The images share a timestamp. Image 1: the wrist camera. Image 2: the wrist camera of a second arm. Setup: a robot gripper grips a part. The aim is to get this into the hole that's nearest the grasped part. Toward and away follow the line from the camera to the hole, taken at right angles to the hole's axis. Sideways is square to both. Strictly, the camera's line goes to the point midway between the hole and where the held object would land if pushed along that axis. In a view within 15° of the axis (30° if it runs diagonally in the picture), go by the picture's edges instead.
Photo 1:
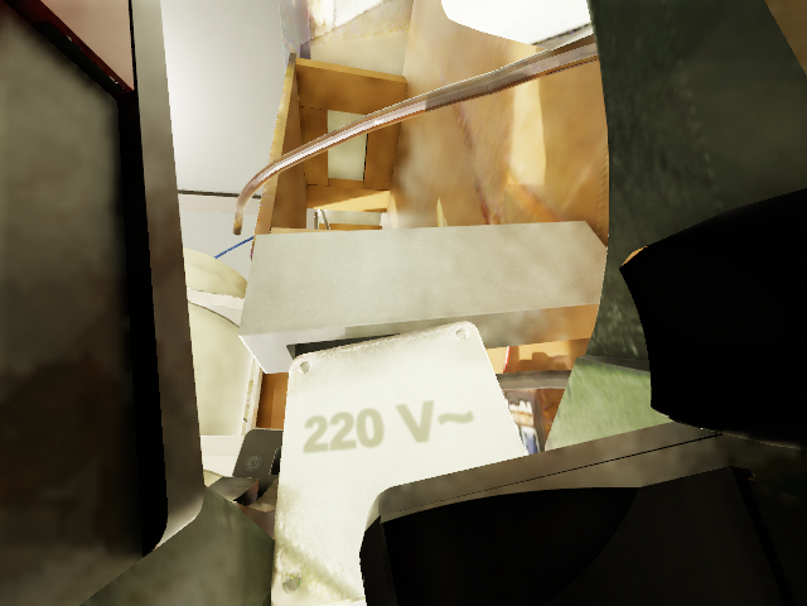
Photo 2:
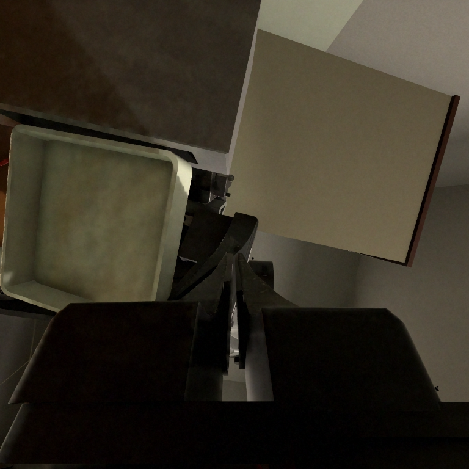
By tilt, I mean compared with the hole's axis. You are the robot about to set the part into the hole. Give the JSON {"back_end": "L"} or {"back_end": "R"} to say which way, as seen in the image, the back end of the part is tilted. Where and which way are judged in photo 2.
{"back_end": "R"}
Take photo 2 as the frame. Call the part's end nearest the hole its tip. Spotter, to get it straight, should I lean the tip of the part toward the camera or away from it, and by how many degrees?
Away from the camera, 4°
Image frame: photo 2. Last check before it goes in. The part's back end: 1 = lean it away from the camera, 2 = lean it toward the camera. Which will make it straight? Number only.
2
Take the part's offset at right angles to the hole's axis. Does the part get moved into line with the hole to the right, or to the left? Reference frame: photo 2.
left
